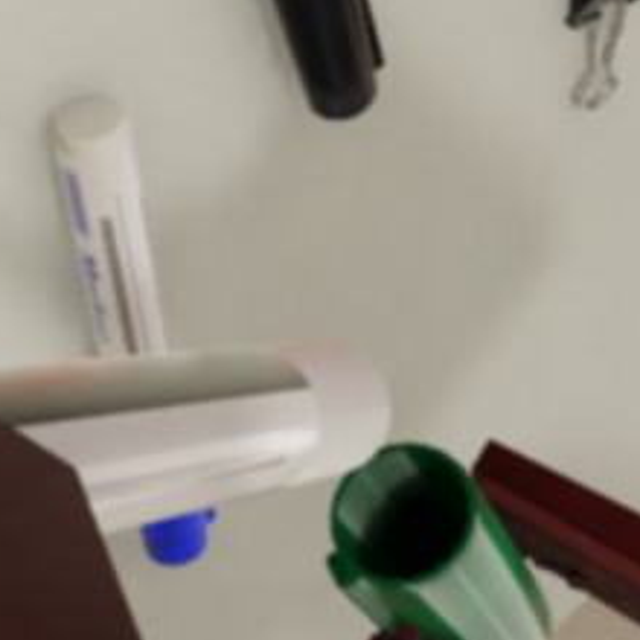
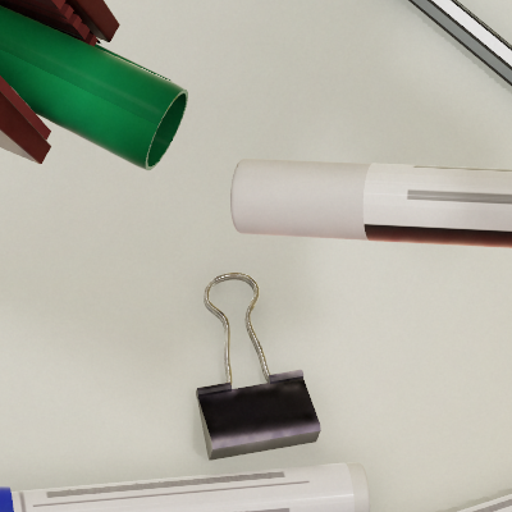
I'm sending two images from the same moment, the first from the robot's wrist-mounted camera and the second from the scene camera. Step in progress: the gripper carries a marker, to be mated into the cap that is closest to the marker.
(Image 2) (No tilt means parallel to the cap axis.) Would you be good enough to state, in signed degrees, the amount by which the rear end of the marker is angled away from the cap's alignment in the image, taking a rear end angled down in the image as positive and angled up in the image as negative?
-23°
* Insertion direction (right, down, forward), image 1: [0.29, 0.26, 0.92]
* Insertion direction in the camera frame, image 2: [-0.87, -0.41, 0.26]
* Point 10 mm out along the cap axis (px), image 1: (376,483)
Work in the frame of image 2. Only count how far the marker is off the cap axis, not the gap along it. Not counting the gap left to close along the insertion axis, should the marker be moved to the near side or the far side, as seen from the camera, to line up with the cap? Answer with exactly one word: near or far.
near
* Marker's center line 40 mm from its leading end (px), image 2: (462,206)
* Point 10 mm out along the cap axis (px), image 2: (217,154)
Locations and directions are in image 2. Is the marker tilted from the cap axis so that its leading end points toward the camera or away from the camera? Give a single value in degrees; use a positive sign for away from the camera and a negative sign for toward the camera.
6
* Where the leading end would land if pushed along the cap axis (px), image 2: (160,157)
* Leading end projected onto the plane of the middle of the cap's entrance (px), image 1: (372,460)
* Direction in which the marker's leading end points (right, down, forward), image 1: [0.31, -0.15, 0.94]
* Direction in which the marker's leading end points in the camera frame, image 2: [-0.95, -0.02, 0.31]
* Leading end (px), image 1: (329,408)
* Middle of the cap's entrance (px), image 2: (167,130)
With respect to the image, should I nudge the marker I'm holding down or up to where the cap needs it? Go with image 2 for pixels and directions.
up
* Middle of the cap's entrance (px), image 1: (402,514)
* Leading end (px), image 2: (239,195)
